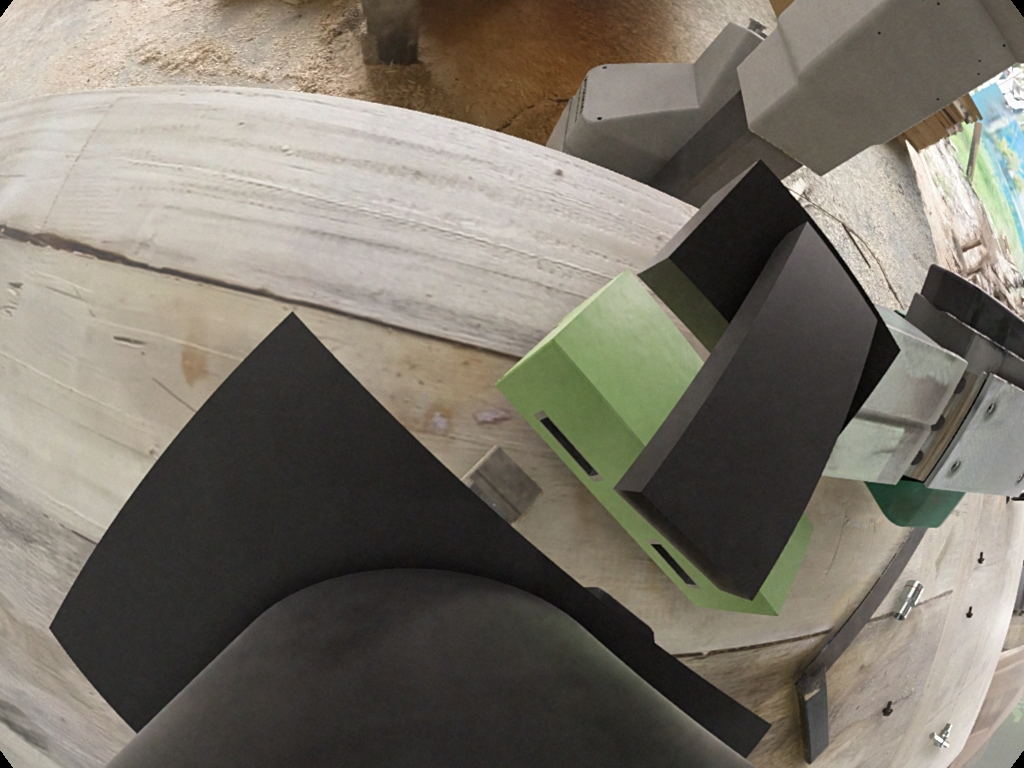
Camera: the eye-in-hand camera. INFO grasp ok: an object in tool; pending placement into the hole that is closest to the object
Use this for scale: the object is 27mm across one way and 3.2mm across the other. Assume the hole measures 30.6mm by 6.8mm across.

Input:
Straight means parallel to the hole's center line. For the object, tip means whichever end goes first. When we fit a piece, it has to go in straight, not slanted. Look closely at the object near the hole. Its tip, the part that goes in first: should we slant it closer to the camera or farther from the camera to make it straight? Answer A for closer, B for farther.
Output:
A
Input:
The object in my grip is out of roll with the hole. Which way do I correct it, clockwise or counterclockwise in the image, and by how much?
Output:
Clockwise, by 6°.
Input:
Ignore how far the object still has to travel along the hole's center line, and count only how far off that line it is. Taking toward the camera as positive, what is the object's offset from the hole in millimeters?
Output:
-10.8 mm
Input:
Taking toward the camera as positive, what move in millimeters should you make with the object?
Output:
10.8 mm
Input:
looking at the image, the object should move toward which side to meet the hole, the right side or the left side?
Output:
the right side
